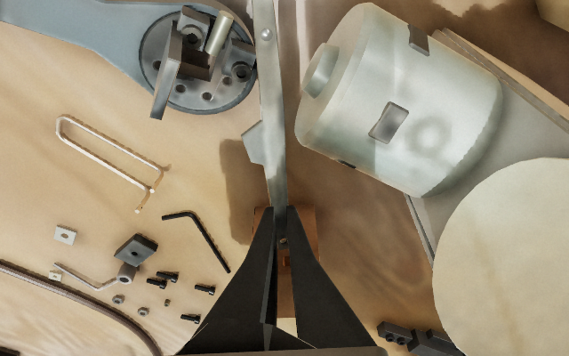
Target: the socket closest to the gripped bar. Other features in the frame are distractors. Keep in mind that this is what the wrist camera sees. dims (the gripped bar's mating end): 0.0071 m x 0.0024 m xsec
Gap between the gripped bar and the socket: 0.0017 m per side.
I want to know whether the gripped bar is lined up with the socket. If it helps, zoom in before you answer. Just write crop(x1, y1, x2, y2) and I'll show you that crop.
crop(240, 190, 340, 290)
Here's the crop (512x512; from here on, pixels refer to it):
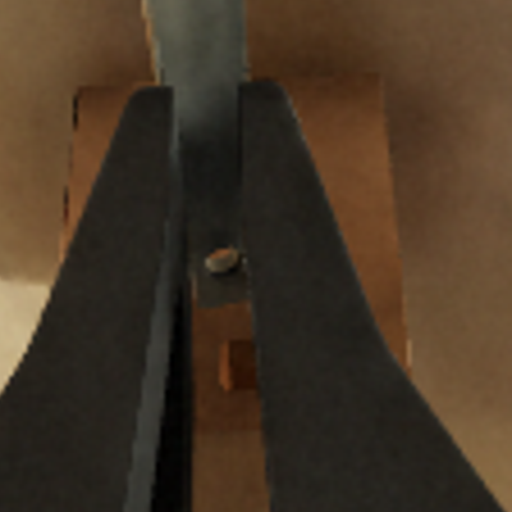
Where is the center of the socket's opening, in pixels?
(281, 363)
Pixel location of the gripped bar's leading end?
(228, 297)
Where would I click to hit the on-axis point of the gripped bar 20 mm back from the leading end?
(209, 117)
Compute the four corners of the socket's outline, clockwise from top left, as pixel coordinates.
(220, 340), (341, 336), (345, 386), (220, 391)
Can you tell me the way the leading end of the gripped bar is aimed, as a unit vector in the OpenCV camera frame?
[0.07, 0.82, 0.57]
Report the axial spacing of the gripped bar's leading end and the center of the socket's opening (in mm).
6.8
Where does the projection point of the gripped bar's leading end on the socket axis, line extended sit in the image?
(278, 307)
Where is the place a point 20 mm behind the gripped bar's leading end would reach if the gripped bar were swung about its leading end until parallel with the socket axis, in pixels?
(214, 115)
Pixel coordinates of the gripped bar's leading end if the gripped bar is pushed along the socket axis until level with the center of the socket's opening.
(232, 353)
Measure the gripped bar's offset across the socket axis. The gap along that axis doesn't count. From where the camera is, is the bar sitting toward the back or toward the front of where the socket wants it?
back
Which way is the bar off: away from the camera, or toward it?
away
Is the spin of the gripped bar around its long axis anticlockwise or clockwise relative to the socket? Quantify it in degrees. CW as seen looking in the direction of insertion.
15° anticlockwise
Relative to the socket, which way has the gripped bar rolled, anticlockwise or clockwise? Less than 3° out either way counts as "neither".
anticlockwise
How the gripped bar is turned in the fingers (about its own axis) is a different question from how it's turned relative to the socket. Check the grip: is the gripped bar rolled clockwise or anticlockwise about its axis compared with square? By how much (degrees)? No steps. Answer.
14° anticlockwise
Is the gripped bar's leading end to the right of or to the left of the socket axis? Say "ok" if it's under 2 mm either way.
left
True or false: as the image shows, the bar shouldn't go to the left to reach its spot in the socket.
True
